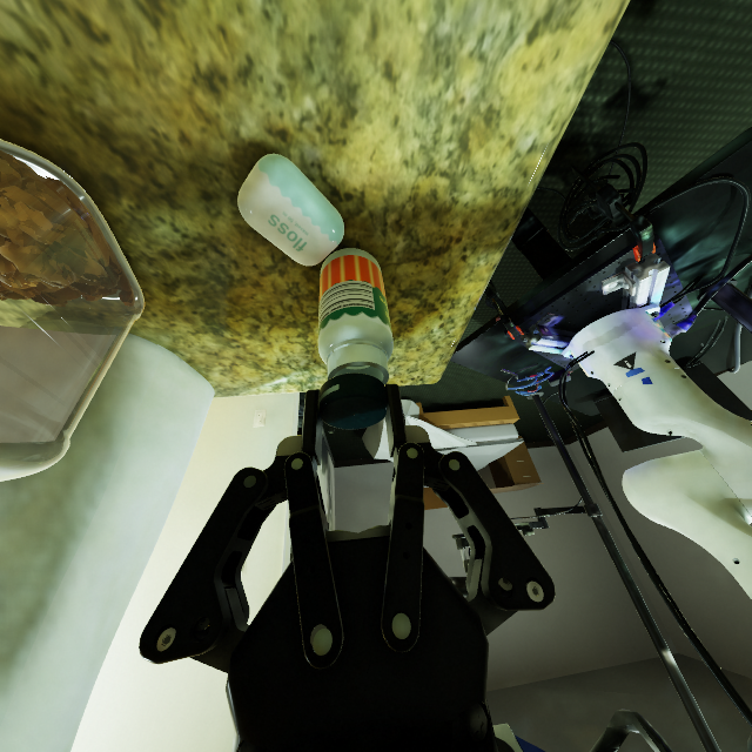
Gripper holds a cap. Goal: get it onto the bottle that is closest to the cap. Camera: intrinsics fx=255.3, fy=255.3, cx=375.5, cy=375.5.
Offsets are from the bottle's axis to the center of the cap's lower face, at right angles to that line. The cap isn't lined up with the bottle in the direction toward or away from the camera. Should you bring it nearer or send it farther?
Nearer
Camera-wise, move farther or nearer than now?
Nearer
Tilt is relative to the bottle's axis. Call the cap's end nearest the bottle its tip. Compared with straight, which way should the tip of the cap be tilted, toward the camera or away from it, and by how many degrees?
Toward the camera, 6°
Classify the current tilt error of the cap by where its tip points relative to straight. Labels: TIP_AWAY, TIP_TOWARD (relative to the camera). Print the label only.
TIP_AWAY
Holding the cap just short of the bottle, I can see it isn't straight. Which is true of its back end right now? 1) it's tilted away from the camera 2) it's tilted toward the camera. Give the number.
2
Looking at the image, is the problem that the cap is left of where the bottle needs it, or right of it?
It's left of it.
